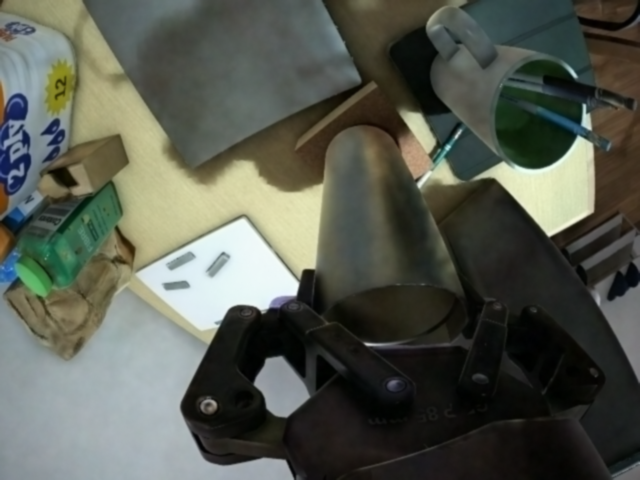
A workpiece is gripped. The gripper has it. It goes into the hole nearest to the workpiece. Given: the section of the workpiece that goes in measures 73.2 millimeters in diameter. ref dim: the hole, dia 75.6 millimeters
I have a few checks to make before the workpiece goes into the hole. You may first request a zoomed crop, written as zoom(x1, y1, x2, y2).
zoom(150, 40, 490, 380)
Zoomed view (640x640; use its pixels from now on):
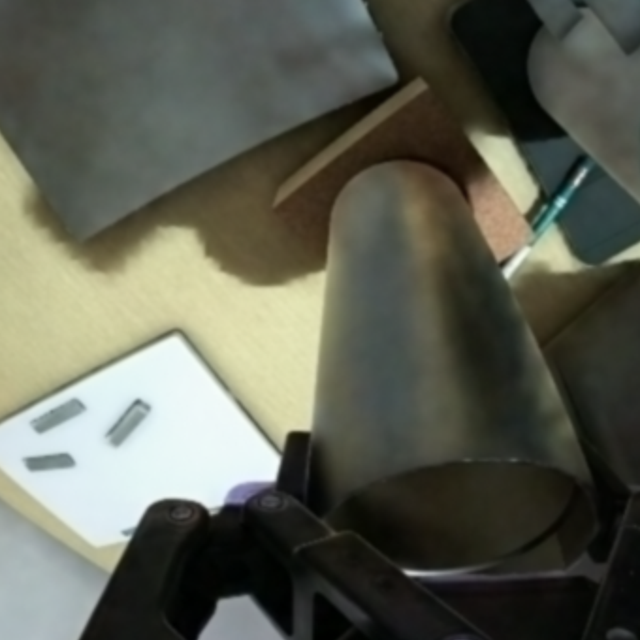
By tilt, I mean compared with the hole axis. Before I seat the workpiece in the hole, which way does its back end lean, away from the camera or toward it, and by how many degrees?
Away from the camera, by 2 degrees.
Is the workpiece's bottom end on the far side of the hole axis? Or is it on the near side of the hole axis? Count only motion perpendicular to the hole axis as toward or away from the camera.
Near side
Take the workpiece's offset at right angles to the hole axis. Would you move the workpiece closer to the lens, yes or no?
No
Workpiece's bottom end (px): [400, 224]
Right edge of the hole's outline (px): [473, 206]
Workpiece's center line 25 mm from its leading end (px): [404, 246]
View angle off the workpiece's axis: 26°
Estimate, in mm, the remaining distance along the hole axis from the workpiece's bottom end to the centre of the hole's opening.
Can't tell exactly at this size: about 0 to 31 mm. A closer look would settle it.
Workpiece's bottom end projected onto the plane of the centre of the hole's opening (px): [396, 208]
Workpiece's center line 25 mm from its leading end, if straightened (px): [404, 245]
